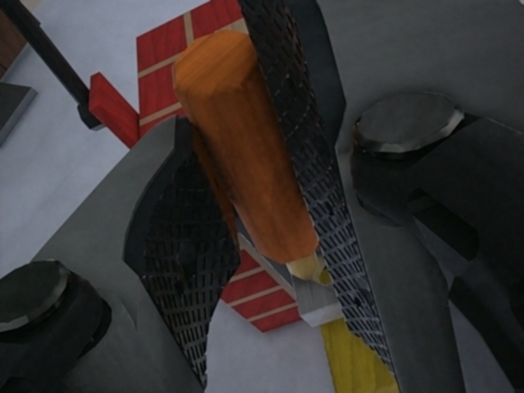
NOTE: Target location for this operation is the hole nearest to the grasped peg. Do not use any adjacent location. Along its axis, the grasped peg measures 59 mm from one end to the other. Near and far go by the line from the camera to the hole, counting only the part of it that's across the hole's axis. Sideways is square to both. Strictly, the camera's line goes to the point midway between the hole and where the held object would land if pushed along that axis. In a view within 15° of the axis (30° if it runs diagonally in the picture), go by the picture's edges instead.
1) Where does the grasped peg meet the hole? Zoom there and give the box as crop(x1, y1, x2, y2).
crop(220, 150, 390, 320)
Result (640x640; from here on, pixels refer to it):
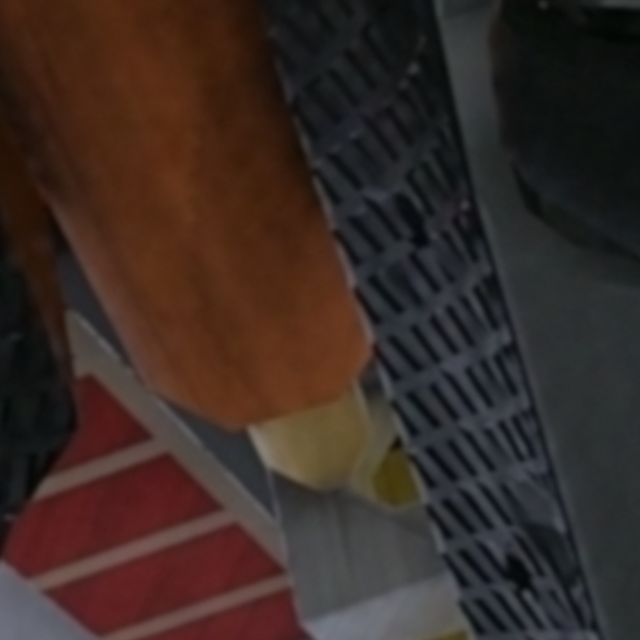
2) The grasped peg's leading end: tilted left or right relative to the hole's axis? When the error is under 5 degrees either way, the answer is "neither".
Left
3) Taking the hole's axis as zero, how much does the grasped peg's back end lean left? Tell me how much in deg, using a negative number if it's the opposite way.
-9
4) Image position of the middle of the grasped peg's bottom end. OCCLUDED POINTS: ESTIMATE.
x=329, y=466
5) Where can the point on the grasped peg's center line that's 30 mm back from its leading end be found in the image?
x=190, y=141
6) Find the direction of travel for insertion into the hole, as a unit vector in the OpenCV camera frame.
[0.41, 0.50, 0.76]
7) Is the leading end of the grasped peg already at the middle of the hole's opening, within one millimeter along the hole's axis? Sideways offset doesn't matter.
Yes
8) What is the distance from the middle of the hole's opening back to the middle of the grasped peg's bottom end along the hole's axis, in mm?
0.6 mm
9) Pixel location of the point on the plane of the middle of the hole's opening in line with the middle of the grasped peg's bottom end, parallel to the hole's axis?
x=333, y=471
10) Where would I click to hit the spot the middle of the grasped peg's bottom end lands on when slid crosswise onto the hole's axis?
x=397, y=431
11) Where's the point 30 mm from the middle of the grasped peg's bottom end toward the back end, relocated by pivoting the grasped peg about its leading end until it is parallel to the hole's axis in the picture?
x=97, y=200
